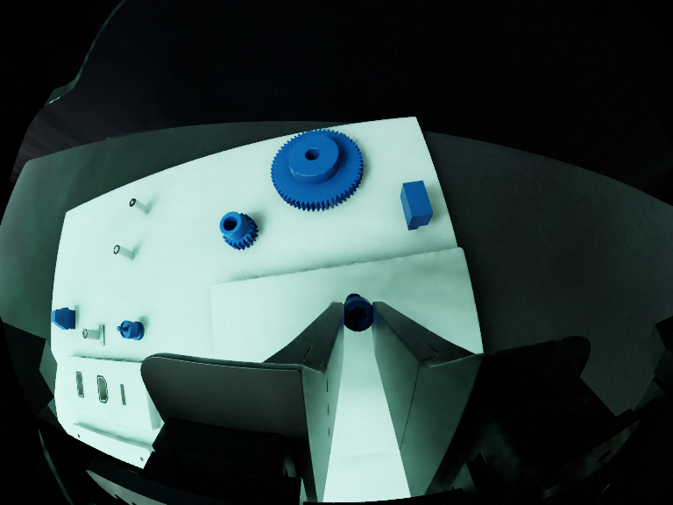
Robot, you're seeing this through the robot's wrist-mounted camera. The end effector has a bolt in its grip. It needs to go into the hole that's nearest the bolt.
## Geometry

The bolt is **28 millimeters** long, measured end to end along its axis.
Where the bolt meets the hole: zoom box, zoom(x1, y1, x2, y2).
zoom(290, 250, 390, 350)
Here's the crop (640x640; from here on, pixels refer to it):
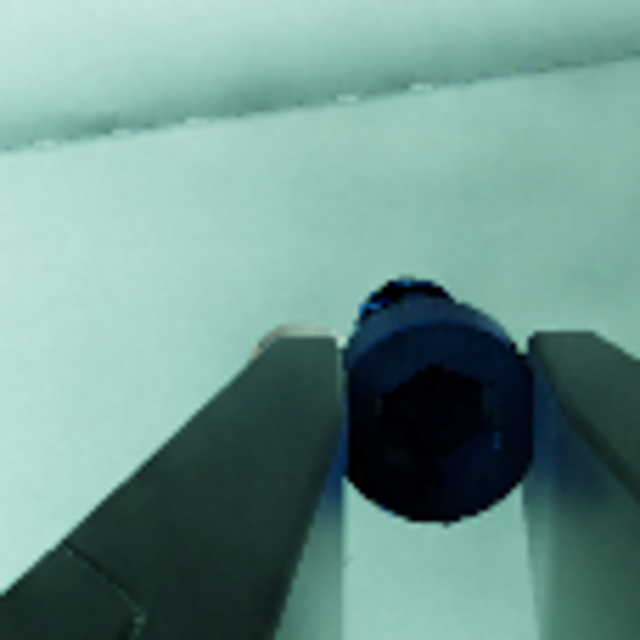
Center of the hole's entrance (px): [301, 375]
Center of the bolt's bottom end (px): [408, 329]
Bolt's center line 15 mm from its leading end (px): [422, 374]
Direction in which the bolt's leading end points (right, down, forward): [0.00, -0.03, 1.00]
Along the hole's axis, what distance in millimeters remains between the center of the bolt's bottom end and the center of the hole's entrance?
Can't tell exactly when looking along the axis: roughly 3 to 19 mm. A look from the side would help.
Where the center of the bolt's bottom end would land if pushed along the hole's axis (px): [417, 351]
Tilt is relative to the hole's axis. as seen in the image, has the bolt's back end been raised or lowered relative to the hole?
it's been lowered.
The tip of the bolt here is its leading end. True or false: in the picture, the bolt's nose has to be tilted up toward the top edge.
False
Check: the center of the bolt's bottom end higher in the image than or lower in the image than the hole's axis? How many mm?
Higher, 1.9 mm
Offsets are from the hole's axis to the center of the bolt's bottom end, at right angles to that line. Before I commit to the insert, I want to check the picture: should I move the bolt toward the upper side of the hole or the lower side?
Move it toward the lower side in the picture.
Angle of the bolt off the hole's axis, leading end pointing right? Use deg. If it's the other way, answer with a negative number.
-6
